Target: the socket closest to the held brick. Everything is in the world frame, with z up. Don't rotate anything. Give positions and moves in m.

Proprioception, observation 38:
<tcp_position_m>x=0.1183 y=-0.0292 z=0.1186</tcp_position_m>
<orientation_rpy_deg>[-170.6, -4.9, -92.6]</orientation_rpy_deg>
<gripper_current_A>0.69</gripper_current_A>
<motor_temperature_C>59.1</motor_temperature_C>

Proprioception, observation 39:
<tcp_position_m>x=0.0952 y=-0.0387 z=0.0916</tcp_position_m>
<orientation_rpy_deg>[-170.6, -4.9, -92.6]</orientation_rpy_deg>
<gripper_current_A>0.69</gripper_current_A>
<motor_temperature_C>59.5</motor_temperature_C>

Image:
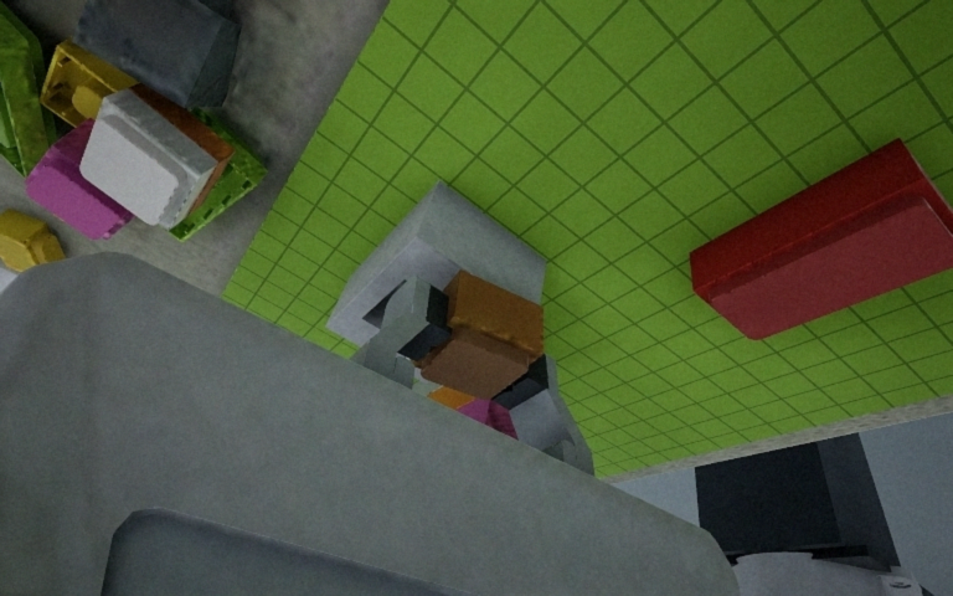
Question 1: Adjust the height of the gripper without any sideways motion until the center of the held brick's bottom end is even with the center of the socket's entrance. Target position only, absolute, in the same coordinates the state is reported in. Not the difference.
x=0.0952 y=-0.0387 z=0.0877
